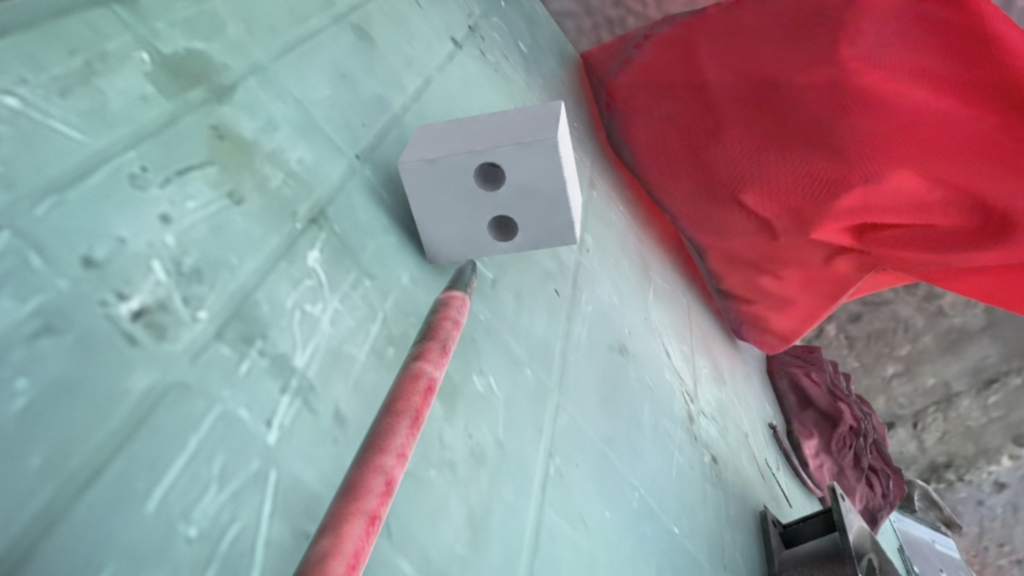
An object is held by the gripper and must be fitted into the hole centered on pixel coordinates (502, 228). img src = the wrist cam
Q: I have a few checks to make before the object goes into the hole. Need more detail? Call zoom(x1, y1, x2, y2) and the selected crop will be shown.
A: zoom(340, 80, 610, 350)
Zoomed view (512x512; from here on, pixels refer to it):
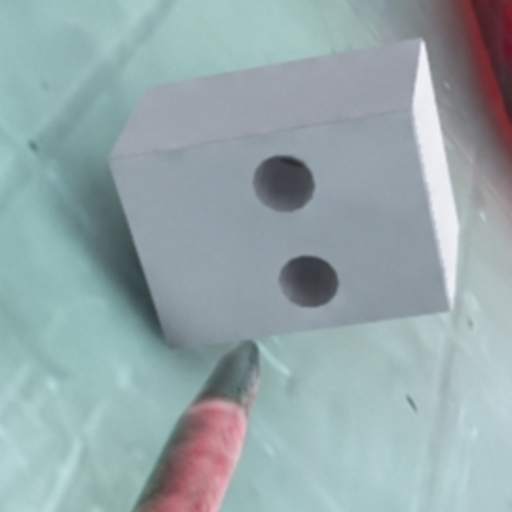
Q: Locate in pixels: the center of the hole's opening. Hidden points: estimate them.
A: (308, 281)
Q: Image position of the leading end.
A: (248, 349)
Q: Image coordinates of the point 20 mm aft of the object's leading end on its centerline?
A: (215, 420)
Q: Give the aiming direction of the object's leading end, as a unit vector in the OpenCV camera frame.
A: [0.15, -0.45, 0.88]
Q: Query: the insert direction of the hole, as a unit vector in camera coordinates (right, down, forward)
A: [0.10, -0.55, 0.83]
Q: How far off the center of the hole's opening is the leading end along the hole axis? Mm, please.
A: 32.2 mm
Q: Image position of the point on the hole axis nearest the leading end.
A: (281, 398)
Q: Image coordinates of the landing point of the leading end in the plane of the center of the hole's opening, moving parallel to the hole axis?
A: (279, 237)
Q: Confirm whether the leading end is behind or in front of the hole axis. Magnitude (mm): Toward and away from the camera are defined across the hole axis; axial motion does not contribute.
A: 6.2 mm in front
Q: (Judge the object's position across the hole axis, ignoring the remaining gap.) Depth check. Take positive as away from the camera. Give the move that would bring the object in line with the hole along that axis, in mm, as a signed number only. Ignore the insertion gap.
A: +6.2
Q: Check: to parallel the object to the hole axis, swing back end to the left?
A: No
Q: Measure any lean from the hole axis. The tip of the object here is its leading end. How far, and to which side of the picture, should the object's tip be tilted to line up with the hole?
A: 4° to the left
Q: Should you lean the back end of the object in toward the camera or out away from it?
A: away
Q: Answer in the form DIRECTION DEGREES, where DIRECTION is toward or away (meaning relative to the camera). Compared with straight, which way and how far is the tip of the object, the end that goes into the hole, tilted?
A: away 6
